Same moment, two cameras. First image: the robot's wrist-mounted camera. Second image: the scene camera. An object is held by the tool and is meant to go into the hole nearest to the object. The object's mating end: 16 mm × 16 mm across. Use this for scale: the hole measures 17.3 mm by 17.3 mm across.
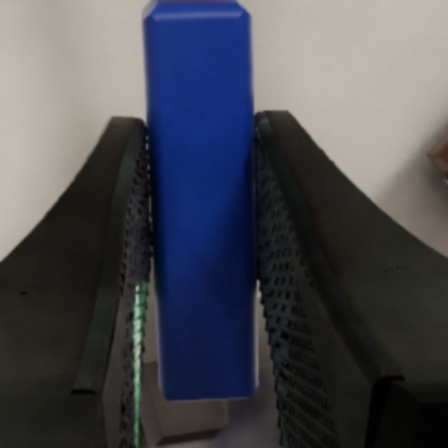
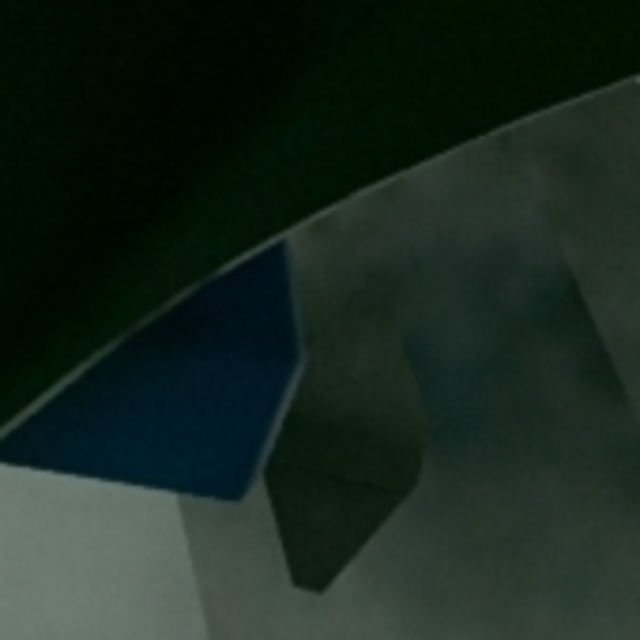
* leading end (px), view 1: (206, 378)
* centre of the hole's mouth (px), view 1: (176, 398)
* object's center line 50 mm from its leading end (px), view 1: (197, 92)
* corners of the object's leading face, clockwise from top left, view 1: (164, 355), (243, 351), (253, 404), (166, 409)
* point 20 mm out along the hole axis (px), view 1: (152, 310)
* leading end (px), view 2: (276, 366)
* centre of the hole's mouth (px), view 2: (336, 441)
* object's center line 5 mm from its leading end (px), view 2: (204, 352)
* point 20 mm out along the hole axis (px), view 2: (55, 371)
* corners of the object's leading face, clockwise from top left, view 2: (297, 220), (317, 357), (255, 510), (242, 374)
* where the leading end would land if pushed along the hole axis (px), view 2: (317, 378)
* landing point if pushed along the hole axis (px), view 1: (210, 392)
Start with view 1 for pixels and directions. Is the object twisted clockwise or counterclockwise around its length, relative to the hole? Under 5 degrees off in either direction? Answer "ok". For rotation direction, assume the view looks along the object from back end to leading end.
ok
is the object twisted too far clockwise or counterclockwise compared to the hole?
counterclockwise
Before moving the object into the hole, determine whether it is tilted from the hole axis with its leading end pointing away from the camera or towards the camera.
towards
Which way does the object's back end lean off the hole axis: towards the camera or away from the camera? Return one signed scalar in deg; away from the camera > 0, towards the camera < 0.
11
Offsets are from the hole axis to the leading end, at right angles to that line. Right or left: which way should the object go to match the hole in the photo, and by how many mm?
Left, 5.8 mm
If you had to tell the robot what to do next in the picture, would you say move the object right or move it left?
I'd say move it left.
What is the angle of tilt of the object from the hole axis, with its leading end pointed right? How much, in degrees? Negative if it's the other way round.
-11
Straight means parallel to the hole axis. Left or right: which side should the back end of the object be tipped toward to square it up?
Left
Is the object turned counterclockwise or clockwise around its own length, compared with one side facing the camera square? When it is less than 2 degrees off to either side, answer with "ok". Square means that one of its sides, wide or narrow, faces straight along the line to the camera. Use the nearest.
counterclockwise
